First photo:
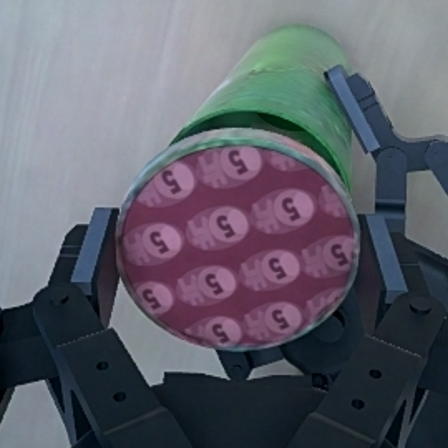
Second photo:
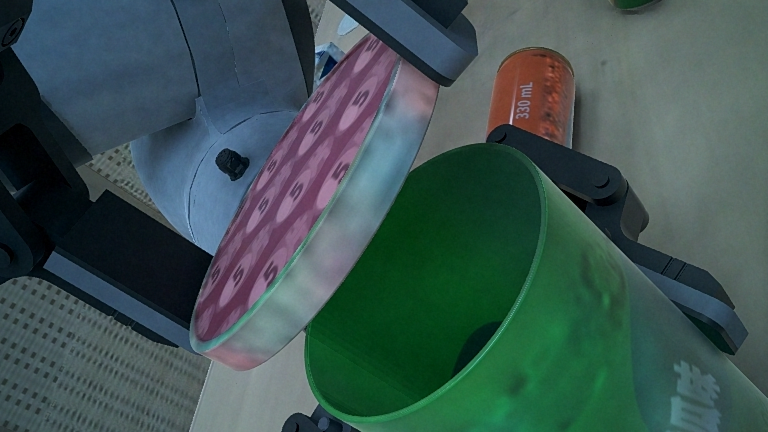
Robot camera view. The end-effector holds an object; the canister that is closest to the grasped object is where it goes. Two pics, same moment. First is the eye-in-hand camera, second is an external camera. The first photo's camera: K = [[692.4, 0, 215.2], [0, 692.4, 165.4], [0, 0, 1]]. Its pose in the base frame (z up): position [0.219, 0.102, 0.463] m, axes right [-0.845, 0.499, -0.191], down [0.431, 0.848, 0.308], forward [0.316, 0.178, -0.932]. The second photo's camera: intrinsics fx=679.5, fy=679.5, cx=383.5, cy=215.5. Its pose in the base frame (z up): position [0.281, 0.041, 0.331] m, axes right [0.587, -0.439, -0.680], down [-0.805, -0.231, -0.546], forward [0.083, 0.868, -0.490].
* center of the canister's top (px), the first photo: (249, 205)
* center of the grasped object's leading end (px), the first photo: (237, 238)
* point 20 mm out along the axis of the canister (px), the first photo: (239, 229)
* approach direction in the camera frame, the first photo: [0.19, -0.31, 0.93]
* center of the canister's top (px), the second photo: (410, 269)
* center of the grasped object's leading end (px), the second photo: (323, 200)
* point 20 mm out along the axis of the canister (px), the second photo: (342, 216)
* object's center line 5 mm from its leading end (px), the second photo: (301, 186)
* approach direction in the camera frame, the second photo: [0.68, 0.55, 0.49]
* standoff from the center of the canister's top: 24.9 mm
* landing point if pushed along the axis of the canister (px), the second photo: (409, 266)
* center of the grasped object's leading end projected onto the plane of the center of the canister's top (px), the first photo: (249, 208)
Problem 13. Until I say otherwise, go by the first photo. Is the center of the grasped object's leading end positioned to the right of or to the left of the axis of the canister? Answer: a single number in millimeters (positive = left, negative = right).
-0.4
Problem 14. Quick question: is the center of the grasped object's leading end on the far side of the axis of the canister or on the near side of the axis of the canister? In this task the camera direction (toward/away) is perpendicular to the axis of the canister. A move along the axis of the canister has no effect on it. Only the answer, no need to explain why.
far side
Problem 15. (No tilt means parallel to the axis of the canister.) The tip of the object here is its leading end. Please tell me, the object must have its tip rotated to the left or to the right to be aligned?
To the right.
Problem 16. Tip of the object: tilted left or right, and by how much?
Left by 11°
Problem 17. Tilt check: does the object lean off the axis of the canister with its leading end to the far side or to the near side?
near side
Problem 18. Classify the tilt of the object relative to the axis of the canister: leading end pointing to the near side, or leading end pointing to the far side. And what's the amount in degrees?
2° to the near side
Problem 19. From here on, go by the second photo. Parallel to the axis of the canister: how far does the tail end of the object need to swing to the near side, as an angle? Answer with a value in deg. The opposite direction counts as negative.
10
